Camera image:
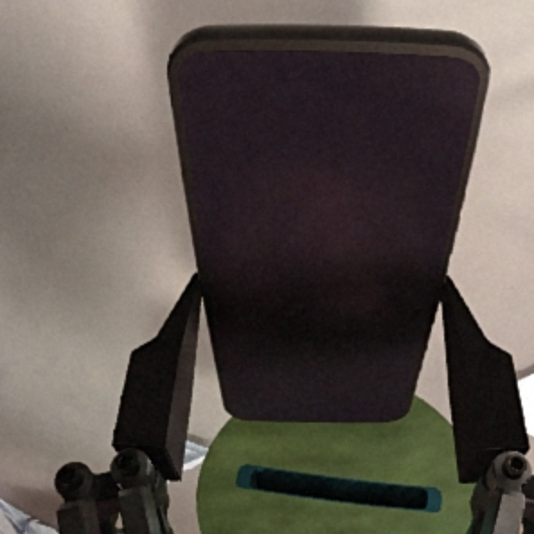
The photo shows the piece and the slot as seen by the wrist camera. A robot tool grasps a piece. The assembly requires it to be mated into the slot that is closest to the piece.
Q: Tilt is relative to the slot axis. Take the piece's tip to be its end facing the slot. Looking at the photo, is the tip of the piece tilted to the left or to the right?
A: To the left.
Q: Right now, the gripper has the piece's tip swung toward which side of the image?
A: Left
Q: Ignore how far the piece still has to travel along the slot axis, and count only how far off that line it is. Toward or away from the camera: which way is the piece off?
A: Away from the camera
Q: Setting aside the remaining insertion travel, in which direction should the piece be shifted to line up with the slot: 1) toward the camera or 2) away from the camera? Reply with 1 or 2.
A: 1
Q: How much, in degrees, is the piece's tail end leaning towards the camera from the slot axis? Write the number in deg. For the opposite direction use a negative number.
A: 0.5
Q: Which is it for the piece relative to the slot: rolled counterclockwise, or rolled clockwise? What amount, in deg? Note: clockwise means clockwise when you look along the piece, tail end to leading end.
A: 8.6° counterclockwise
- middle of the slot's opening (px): (338, 489)
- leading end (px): (316, 414)
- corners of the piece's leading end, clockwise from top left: (237, 404), (395, 406), (397, 423), (235, 421)
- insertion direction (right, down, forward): [0.01, 0.72, 0.70]
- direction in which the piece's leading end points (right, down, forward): [-0.01, 0.71, 0.70]
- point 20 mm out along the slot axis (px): (339, 468)
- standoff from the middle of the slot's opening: 21.3 mm
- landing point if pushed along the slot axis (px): (317, 440)
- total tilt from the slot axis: 1.7°
